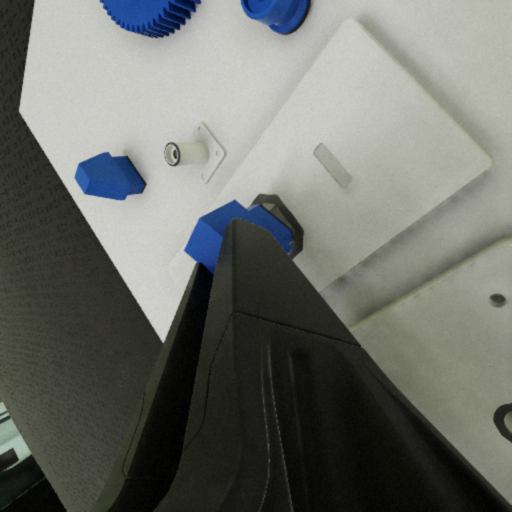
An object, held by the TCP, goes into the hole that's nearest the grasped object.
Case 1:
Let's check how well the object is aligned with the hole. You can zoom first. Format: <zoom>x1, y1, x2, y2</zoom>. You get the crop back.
<zoom>200, 160, 340, 300</zoom>
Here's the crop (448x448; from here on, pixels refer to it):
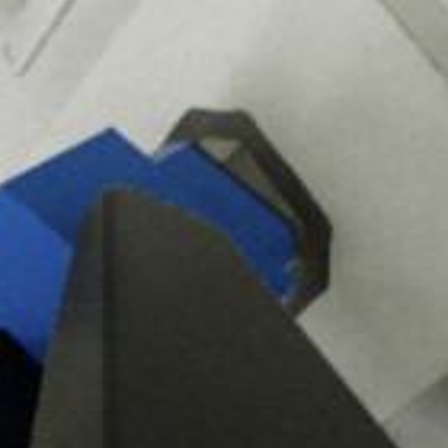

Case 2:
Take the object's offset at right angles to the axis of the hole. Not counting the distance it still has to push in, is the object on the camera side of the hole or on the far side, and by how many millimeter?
On the camera side, 3.4 mm.

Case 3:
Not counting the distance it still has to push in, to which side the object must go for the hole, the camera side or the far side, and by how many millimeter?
To the far side, 3.4 mm.

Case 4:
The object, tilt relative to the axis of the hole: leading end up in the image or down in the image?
Up

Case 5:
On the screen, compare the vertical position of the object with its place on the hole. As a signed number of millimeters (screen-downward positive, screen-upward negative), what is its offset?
-0.8 mm

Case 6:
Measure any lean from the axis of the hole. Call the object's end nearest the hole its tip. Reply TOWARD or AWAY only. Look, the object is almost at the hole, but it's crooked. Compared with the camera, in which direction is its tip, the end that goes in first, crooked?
AWAY

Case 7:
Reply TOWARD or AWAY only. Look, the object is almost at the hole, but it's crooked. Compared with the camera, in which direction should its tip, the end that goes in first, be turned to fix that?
TOWARD

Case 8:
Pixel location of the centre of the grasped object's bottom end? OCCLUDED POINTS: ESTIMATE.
(224, 211)

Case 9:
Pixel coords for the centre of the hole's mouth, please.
(242, 213)

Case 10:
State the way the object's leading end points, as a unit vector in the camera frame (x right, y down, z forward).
[0.48, -0.40, 0.78]

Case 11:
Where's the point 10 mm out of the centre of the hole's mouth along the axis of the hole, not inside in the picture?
(184, 233)

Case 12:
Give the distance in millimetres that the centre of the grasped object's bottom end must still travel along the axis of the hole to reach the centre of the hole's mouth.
7.5 mm

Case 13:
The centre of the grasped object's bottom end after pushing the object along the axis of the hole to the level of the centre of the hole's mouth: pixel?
(266, 198)

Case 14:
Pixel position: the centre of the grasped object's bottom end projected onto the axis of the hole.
(200, 227)
